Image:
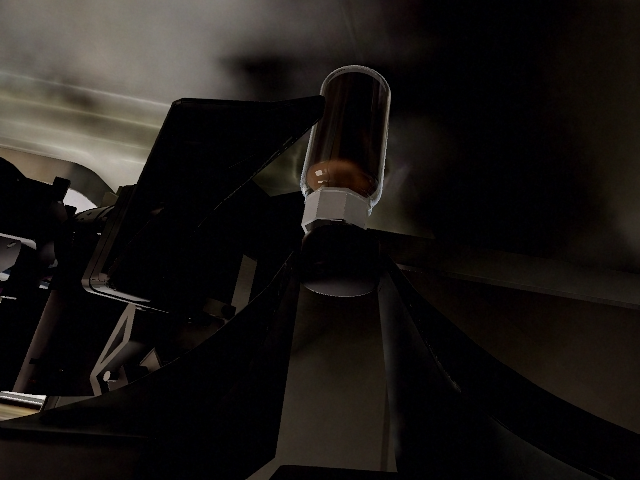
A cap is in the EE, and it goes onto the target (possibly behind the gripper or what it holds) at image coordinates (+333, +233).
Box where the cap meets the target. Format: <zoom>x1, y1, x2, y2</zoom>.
<zoom>290, 180, 440, 330</zoom>
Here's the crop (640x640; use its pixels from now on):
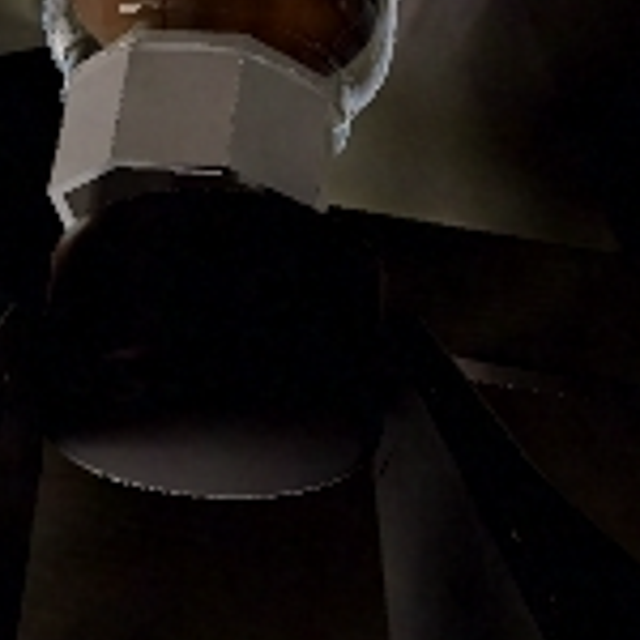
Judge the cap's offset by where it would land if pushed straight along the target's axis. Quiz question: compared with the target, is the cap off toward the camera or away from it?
Away from it
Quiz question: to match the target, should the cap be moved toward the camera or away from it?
Toward it
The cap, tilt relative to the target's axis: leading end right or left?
left
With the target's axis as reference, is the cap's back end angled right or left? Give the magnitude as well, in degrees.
3° right
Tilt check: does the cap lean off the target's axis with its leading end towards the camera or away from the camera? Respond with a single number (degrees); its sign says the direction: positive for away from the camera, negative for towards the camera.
8
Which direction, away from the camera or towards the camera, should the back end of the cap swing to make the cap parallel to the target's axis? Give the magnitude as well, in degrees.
8° away
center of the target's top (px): (187, 226)
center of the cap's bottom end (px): (216, 278)
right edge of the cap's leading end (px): (382, 295)
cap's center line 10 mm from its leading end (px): (210, 359)
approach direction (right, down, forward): [0.16, -0.91, 0.38]
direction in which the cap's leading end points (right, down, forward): [0.10, -0.86, 0.51]
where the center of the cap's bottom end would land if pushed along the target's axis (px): (222, 241)
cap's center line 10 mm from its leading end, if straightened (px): (204, 363)
